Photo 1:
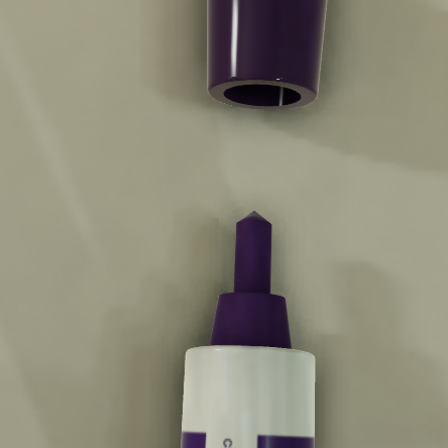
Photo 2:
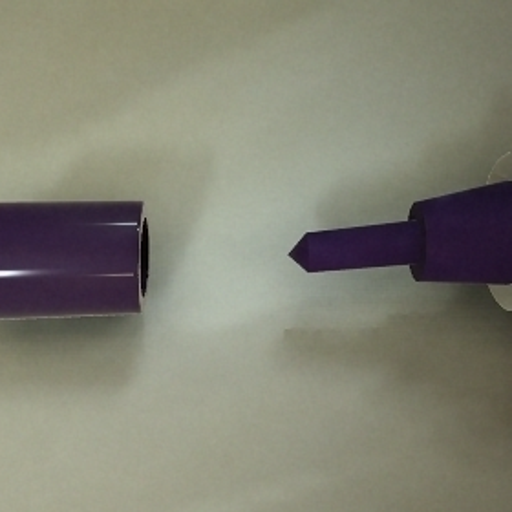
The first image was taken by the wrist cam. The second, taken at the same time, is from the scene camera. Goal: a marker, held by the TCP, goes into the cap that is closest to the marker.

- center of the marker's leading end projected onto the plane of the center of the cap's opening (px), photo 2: (144, 258)
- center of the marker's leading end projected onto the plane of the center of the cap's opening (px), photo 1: (260, 95)
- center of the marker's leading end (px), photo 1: (254, 210)
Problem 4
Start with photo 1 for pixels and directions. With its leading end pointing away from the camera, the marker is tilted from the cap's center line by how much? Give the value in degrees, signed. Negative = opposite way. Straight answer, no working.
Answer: 6.6
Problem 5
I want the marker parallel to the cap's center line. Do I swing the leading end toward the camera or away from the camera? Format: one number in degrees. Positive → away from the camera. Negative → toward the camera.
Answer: -6.6
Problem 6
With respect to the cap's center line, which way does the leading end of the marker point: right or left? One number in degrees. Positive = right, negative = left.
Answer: -1.1
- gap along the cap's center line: 17 mm
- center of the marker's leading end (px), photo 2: (287, 254)
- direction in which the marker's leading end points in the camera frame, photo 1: [0.04, -0.93, 0.35]
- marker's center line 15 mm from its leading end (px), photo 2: (452, 238)
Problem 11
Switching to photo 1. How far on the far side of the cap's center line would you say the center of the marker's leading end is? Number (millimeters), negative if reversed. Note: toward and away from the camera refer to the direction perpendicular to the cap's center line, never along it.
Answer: 0
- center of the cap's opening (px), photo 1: (262, 95)
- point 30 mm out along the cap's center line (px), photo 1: (251, 308)
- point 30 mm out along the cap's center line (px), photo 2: (427, 250)
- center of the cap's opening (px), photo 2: (144, 257)
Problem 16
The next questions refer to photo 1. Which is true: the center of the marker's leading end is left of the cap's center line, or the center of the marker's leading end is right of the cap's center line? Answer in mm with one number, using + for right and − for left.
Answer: 0
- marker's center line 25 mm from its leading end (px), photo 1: (248, 400)
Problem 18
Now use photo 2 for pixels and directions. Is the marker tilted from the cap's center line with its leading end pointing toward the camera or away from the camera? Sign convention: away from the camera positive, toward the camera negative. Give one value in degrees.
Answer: 4.4
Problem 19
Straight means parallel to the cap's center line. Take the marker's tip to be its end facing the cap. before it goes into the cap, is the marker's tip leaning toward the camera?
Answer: no
